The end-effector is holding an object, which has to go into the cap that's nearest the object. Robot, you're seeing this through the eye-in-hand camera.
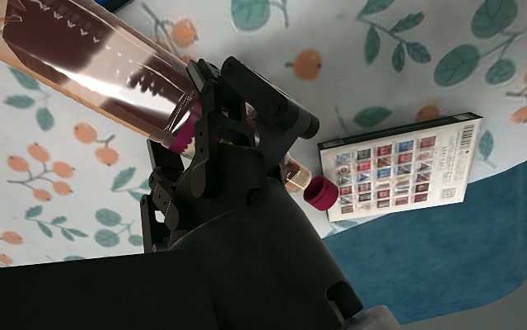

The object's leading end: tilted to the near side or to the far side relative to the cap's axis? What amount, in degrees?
Far side, 8 degrees

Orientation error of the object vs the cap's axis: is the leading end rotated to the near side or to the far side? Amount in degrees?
Far side, 8 degrees

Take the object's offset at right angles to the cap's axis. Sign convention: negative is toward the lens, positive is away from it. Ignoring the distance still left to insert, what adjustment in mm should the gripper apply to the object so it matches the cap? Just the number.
-8.6

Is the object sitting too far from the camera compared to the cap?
Yes

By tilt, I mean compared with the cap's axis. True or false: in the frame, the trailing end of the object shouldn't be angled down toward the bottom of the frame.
True

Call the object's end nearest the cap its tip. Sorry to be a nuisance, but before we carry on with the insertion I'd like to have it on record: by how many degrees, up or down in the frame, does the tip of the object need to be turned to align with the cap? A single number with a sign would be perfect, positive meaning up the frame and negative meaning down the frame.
-4°

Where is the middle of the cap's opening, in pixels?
(313, 188)

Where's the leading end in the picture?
(302, 180)

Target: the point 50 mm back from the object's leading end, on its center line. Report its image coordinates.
(263, 157)

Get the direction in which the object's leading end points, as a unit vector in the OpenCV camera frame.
[0.79, 0.45, 0.41]

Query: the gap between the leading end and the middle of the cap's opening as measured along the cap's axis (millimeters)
10.7 mm

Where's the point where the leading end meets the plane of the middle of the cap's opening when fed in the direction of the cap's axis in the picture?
(310, 186)

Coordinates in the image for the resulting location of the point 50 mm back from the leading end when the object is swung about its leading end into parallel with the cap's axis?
(262, 153)
